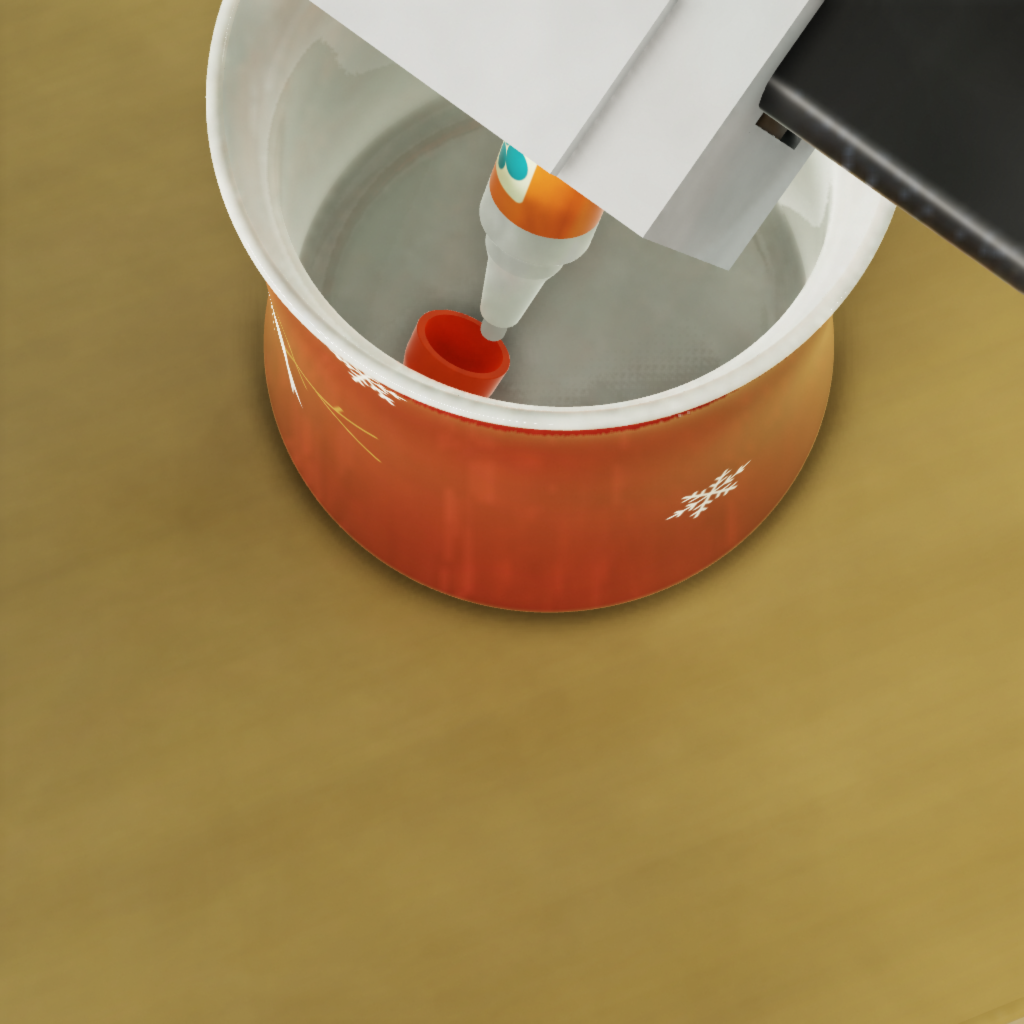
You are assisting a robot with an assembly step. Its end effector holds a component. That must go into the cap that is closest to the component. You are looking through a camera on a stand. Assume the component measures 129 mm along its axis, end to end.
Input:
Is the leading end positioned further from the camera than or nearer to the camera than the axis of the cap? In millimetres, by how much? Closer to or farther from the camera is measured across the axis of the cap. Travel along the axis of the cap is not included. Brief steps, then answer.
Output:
Leading end at [491, 334], cap at [463, 343]
Gap along the axis ≈ 5.0 mm
Pushed straight in, it lands at [477, 359]
Its miss has a component of 7.3 px nearer to the camera
Scale that way ≈ 3.65 px/mm
Offset = 7.3 / 3.65 = 2.0 mm
Final answer: Nearer, 2.0 mm

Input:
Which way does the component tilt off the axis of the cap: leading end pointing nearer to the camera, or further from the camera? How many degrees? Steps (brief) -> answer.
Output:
If it were straight, the component would be seen about 58° from end-on
It's seen about 44° from end-on
Its rear end leans 58 - 44 = 14° nearer to the camera, so its leading end points further from the camera
Final answer: Further, 14°
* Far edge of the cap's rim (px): [475, 323]
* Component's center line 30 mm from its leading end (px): [545, 196]
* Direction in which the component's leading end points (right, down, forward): [-0.26, 0.60, 0.76]
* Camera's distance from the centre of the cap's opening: 42.4 cm
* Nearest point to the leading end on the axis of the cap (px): [477, 318]
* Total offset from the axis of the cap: 3.5 mm
